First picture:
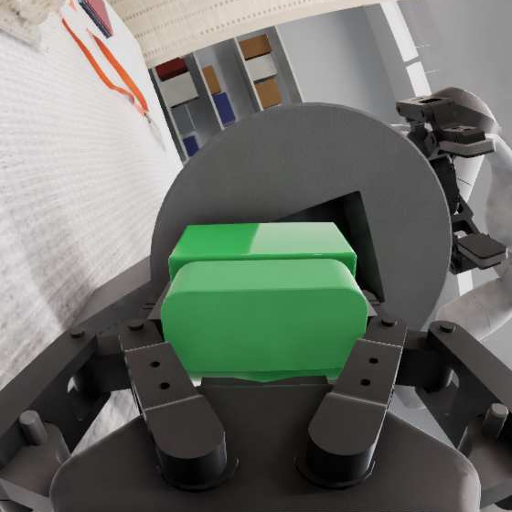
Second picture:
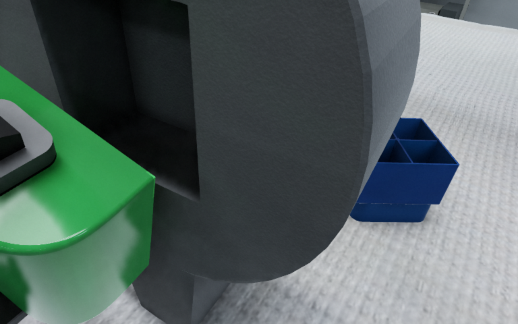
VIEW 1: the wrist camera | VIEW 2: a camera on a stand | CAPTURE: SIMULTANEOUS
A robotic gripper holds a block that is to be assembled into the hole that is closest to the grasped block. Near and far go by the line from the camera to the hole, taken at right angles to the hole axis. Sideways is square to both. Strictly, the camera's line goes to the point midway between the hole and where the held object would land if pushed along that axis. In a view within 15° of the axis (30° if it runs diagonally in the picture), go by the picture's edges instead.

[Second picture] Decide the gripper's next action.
Tilt the block's tail end 5° toward the top of the picture and 4° toward the viewer, pivoting on its leading end. Turn it 18° anticlockwise, as seen from its tail end. Shift the block 19 mm toward the top of the picture and 23 mm toward the viewer. Then slide it straight in.
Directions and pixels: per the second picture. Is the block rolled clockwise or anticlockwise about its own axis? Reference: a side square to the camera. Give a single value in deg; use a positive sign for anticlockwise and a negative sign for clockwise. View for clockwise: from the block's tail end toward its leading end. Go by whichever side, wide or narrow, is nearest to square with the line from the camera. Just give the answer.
+30
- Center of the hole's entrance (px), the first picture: (316, 271)
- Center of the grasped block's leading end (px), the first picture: (262, 291)
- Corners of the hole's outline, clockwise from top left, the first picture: (232, 236), (359, 189), (385, 301), (275, 344)
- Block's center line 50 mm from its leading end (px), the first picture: (264, 359)
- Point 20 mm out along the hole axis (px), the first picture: (328, 287)
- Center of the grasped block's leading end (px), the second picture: (81, 177)
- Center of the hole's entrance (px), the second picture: (115, 93)
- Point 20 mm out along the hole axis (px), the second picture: (60, 118)
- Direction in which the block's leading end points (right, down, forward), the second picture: [0.50, -0.58, 0.64]
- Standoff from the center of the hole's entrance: 15 mm
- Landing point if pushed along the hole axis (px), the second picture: (115, 156)
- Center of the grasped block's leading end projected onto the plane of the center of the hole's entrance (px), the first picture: (258, 278)
